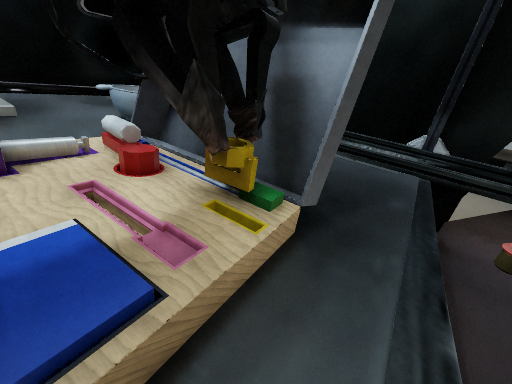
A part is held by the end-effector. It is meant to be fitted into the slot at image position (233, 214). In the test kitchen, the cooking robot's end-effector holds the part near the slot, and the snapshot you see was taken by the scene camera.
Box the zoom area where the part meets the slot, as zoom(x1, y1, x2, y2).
zoom(170, 100, 320, 250)
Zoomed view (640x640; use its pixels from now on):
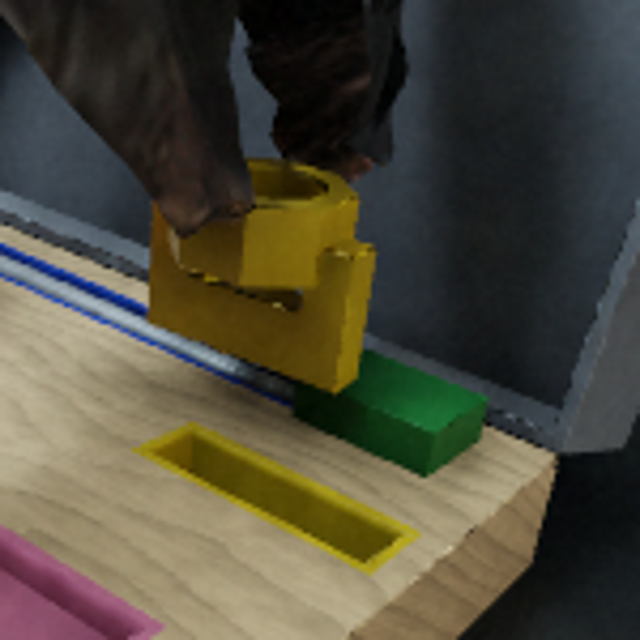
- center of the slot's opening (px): [272, 490]

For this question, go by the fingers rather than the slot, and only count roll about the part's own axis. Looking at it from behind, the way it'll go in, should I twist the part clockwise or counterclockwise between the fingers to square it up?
clockwise

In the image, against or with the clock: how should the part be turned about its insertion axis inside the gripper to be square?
with the clock
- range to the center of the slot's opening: 14.4 cm
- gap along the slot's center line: 10 mm
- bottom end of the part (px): [249, 351]
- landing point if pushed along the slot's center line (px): [243, 405]

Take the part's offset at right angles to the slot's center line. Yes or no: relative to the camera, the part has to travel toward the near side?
Yes

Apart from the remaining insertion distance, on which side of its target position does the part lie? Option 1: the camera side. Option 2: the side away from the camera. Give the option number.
2
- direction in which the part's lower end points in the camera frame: [-0.14, 0.88, 0.44]
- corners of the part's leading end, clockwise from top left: [145, 323], [172, 312], [357, 379], [335, 394]

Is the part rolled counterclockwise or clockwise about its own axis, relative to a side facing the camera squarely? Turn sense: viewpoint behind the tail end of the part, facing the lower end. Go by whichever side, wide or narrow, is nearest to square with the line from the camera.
clockwise

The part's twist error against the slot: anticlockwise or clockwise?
The twist error is anticlockwise.

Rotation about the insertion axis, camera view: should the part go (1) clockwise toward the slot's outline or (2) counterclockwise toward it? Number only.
1

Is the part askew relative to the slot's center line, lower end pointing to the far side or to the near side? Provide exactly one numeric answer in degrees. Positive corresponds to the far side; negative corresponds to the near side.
1

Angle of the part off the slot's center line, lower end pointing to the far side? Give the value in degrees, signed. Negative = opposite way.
1
